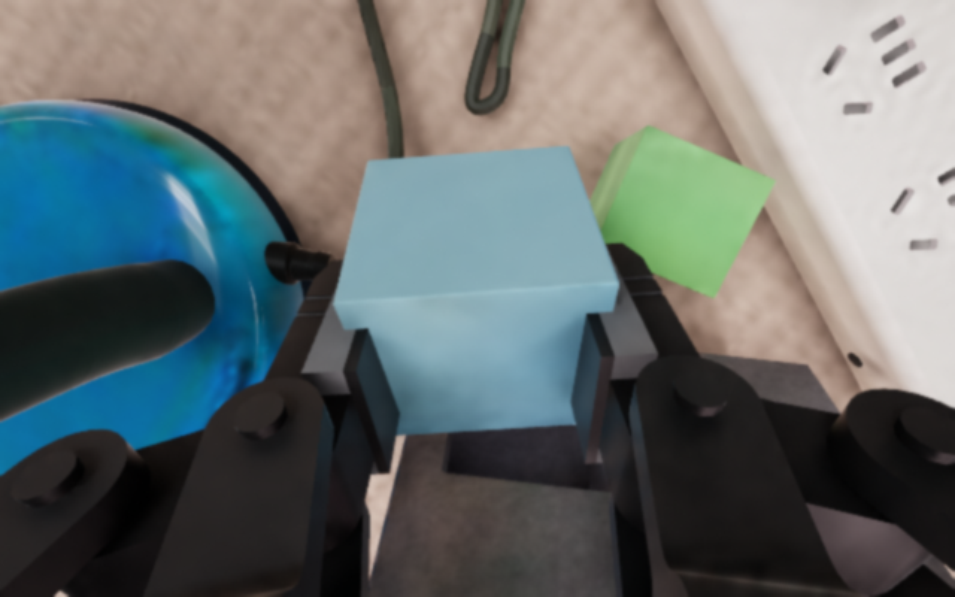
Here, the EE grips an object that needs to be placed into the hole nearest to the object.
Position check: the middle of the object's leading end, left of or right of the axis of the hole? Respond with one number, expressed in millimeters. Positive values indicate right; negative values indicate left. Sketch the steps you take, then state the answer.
Leading end at (484, 352), hole at (529, 412)
Gap along the axis ≈ 21.5 mm
Pushed straight in, it lands at (476, 418)
Its miss has a component of 51.5 px left
Scale that way ≈ 4.24 px/mm
Offset = 51.5 / 4.24 = 12.1 mm
Final answer: -12.1

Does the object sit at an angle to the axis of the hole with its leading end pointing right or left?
Right

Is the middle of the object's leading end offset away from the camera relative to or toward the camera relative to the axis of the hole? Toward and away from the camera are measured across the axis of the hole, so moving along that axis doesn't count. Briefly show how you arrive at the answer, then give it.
Leading end at (484, 352), hole at (529, 412)
Gap along the axis ≈ 21.5 mm
Pushed straight in, it lands at (476, 418)
Its miss has a component of 16.3 px toward the camera
Scale that way ≈ 3.41 px/mm
Offset = 16.3 / 3.41 = 4.8 mm
Final answer: Toward

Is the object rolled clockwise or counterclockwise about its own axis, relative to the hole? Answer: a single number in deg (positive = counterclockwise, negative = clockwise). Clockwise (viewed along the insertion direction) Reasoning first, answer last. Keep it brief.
Across its leading end, its midline runs from (398, 358) to (569, 347)
Matched to the hole, that would run from (400, 349) to (571, 356)
So it's rolled about 7° counterclockwise
Final answer: 7

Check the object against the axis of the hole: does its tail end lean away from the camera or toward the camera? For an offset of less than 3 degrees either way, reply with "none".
Toward
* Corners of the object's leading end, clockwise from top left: (404, 297), (556, 287), (587, 424), (391, 436)
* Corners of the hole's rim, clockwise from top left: (461, 350), (598, 366), (620, 493), (441, 472)
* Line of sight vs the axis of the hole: 39 degrees
